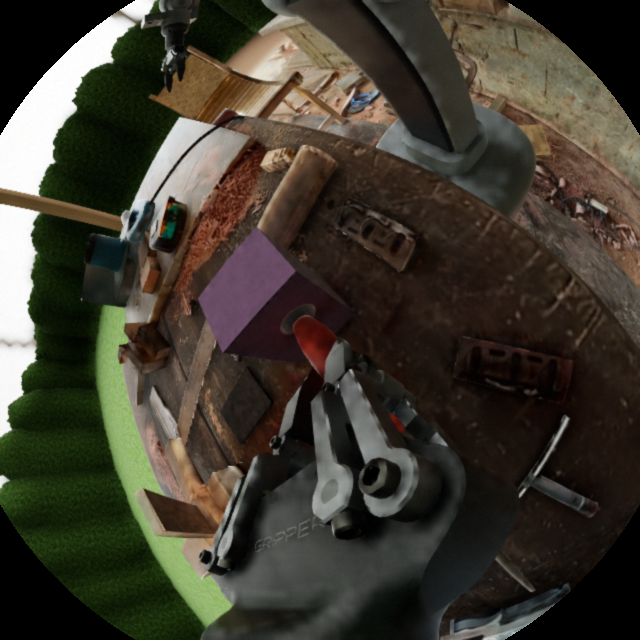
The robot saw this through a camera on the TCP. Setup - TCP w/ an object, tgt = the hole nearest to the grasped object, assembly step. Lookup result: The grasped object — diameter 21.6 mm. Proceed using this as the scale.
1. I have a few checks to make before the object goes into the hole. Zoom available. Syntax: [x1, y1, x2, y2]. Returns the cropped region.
[250, 270, 350, 370]
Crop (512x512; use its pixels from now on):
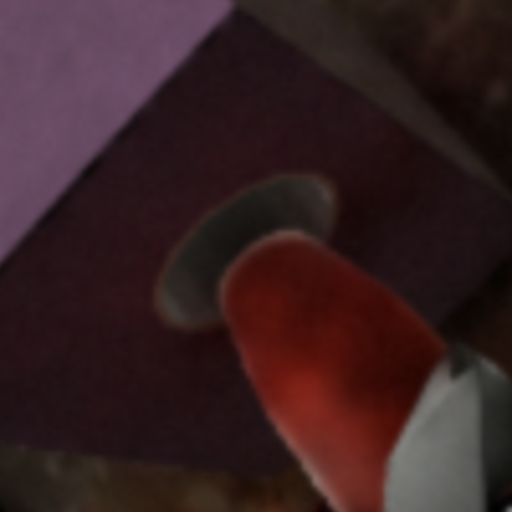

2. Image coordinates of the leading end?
(265, 272)

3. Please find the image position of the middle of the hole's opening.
(249, 254)

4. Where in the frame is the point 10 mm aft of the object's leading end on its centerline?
(310, 328)

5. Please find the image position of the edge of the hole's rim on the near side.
(216, 211)

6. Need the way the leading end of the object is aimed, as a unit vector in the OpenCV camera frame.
[-0.57, -0.65, 0.50]

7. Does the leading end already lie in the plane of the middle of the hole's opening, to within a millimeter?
Yes

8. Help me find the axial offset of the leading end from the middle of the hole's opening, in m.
0.0005

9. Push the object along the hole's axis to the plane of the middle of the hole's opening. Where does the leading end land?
(263, 270)

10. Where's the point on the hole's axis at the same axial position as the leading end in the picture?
(251, 257)

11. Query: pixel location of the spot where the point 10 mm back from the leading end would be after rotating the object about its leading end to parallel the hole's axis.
(310, 330)

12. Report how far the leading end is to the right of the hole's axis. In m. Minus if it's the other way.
0.0002

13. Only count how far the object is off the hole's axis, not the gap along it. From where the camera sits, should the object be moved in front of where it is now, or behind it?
in front

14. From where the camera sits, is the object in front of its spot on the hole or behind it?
behind
